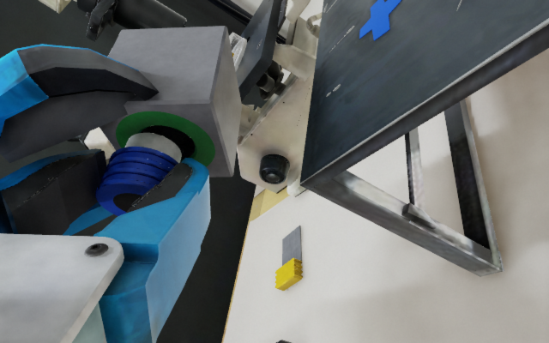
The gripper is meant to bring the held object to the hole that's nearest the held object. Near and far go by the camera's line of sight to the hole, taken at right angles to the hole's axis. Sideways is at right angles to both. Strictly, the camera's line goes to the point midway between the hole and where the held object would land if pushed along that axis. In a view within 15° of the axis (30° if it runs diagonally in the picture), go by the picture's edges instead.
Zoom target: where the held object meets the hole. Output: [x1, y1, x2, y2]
[70, 90, 210, 230]
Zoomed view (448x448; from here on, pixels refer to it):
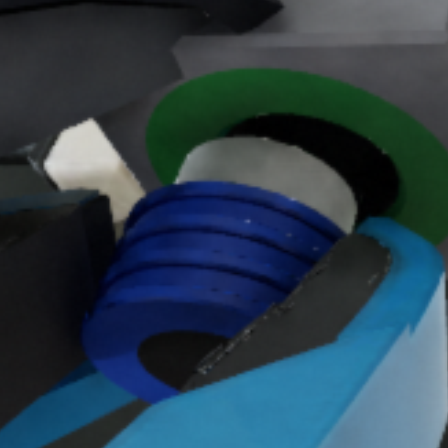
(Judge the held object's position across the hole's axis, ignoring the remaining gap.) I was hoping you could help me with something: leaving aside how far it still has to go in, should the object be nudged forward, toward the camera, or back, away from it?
forward
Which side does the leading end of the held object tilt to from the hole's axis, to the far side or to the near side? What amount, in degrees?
0 degrees
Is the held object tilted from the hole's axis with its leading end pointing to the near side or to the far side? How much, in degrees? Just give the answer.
0 degrees
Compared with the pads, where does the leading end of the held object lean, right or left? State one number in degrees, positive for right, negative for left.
-1
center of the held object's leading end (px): (271, 190)
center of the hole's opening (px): (308, 178)
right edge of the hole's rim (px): (399, 203)
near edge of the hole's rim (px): (325, 121)
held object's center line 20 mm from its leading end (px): (243, 276)
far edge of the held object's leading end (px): (260, 236)
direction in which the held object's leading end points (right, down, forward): [0.05, -0.81, 0.59]
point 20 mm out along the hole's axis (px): (285, 265)
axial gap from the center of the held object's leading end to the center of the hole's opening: 1.3 mm
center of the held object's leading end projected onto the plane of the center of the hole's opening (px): (273, 185)
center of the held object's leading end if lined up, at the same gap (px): (307, 183)
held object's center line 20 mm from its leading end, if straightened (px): (246, 277)
